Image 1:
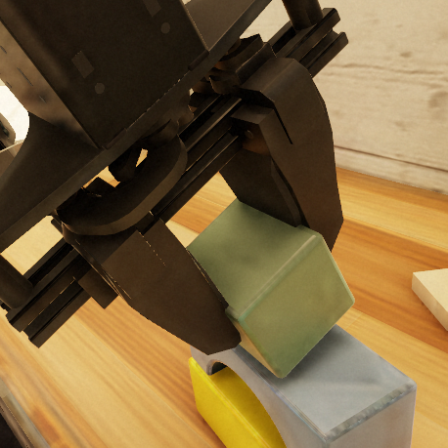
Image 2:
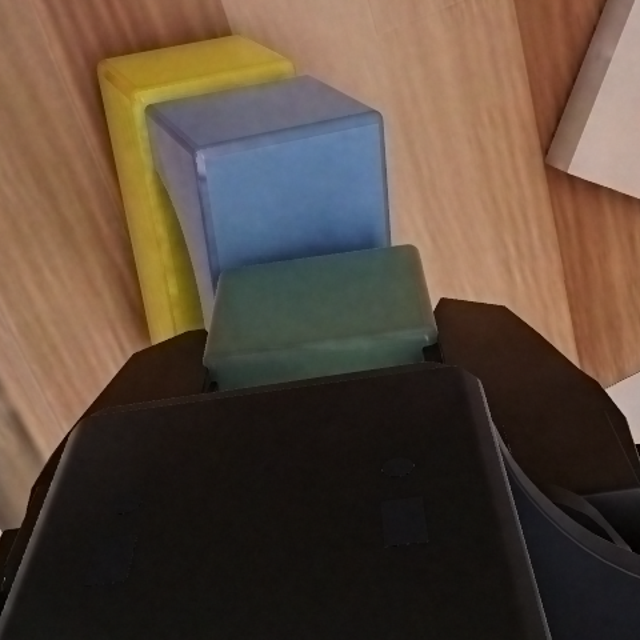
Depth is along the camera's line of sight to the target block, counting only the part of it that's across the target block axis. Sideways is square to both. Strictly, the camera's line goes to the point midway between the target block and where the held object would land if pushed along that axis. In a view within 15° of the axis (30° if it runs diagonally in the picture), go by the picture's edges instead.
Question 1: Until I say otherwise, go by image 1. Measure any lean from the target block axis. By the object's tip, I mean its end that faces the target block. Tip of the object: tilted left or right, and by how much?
Right by 17°

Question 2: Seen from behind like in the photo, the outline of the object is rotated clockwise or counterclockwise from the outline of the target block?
counterclockwise

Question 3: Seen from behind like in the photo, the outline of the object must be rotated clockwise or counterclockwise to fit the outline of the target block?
clockwise

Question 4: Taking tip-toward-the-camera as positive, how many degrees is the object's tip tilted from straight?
-14 degrees

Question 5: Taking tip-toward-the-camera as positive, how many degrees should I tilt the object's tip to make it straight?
14 degrees
